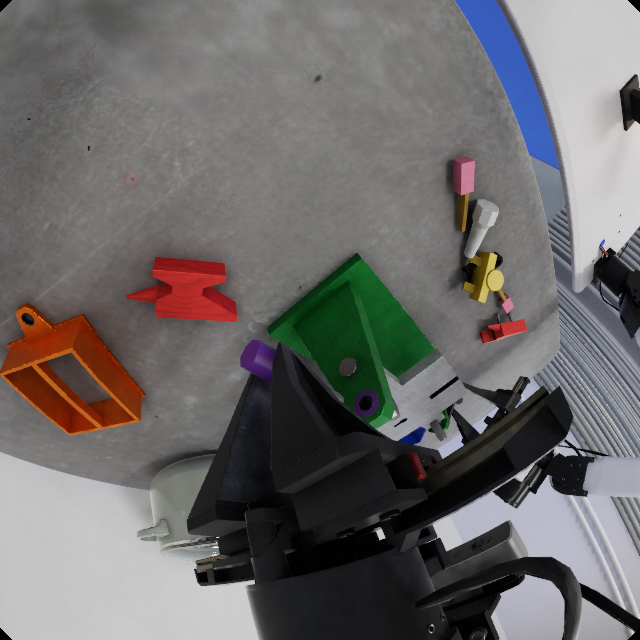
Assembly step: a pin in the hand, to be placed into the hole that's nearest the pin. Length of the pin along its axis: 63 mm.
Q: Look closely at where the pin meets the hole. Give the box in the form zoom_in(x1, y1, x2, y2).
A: zoom_in(310, 360, 410, 460)
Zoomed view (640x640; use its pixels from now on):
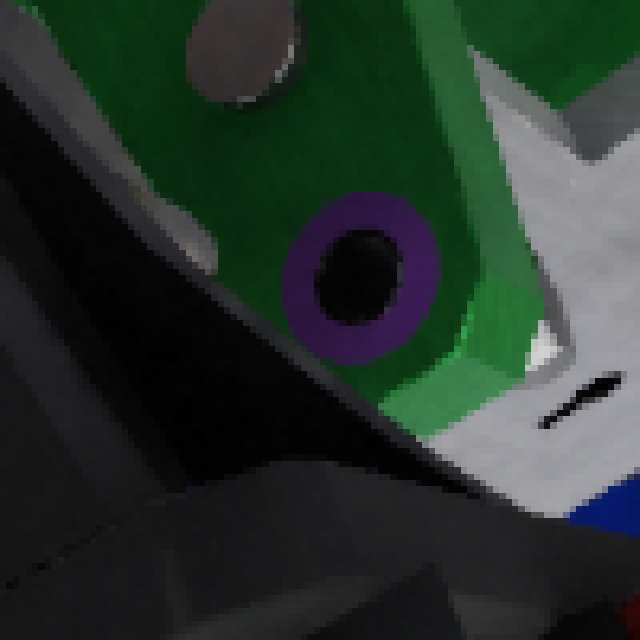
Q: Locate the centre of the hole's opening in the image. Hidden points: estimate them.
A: (359, 277)
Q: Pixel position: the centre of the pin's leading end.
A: (193, 266)
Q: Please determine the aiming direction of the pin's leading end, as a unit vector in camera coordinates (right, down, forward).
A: [0.68, 0.49, 0.55]
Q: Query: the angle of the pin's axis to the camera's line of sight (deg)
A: 45
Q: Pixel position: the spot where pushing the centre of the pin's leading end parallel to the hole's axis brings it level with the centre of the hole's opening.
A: (356, 336)
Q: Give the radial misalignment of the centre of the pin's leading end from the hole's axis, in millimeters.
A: 6.1
